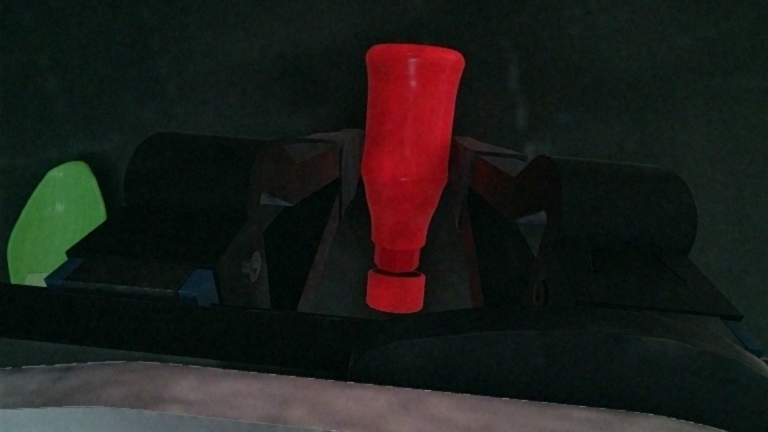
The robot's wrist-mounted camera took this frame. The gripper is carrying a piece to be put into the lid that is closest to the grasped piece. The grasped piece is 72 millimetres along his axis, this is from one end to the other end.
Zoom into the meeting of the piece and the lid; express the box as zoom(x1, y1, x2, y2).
zoom(280, 90, 510, 320)
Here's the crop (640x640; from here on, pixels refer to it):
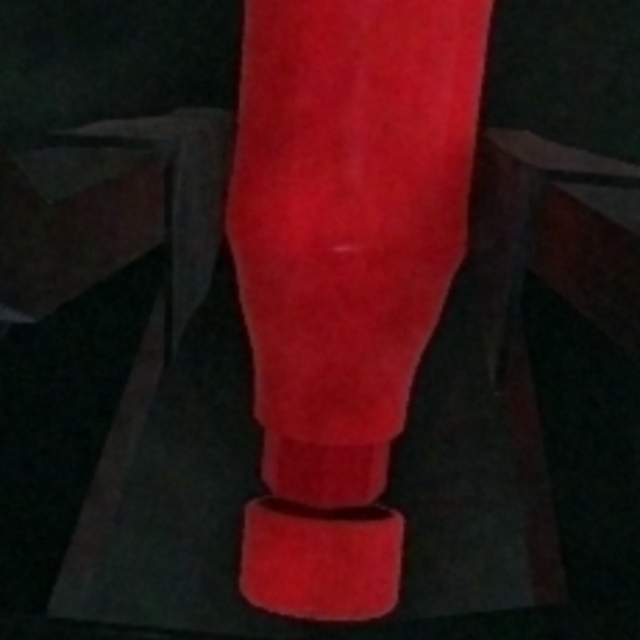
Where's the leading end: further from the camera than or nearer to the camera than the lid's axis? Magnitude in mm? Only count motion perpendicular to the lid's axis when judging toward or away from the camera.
Hard to tell from this view: probably between 7 mm nearer and 3 mm further. I'd look again from closer, or from another side.
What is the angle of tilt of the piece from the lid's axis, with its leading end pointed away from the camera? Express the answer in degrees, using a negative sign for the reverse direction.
+15.3
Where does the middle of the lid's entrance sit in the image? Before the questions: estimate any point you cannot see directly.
(325, 508)
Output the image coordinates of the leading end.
(323, 483)
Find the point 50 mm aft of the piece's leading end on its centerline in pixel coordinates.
(360, 86)
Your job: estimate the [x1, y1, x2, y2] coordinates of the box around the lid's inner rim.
[259, 496, 392, 521]
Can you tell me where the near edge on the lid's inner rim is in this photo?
(324, 519)
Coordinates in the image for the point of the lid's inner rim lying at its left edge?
(257, 502)
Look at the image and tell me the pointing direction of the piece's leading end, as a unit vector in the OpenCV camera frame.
[-0.08, 0.95, 0.29]
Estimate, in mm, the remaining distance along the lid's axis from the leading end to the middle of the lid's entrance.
3 mm
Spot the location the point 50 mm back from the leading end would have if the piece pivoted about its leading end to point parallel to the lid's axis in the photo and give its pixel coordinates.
(355, 93)
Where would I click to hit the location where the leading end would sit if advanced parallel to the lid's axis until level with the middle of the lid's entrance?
(321, 507)
